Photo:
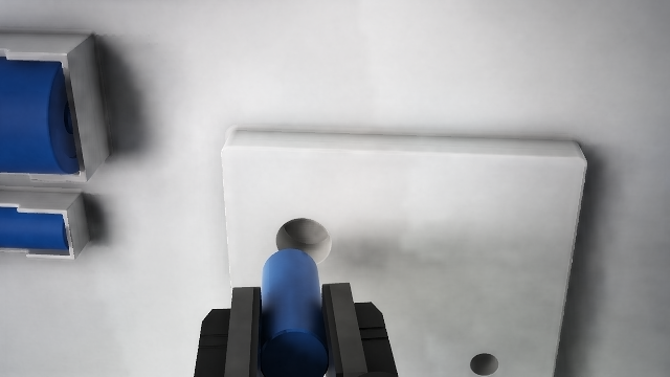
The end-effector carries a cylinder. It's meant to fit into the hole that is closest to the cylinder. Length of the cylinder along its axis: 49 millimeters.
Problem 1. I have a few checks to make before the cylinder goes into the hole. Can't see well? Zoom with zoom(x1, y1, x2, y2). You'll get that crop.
zoom(110, 87, 400, 377)
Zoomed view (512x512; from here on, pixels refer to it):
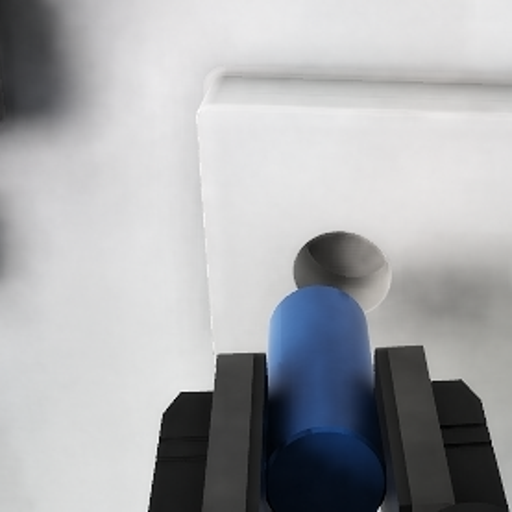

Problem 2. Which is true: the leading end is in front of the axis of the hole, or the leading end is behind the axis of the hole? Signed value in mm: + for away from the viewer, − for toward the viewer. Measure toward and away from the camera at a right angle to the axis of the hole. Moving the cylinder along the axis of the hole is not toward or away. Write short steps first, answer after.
Leading end at [318, 330], hole at [341, 274]
Gap along the axis ≈ 17.7 mm
Pushed straight in, it lands at [331, 274]
Its miss has a component of 2.2 px away from the viewer
Scale that way ≈ 4.92 px/mm
Offset = 2.2 / 4.92 = 0.4 mm
Answer: +0.4

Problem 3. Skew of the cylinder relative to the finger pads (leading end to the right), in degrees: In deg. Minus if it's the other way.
0

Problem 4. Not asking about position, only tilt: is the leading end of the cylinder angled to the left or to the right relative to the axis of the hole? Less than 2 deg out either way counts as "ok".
Left

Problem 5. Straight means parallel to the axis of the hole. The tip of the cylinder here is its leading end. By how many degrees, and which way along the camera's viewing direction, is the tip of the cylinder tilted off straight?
11° away from the camera

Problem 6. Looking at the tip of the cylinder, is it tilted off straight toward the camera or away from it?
Away
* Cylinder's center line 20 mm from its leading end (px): [320, 384]
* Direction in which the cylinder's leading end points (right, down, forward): [-0.07, -0.30, 0.95]
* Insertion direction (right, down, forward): [0.08, -0.45, 0.89]
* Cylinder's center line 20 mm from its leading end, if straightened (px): [300, 403]
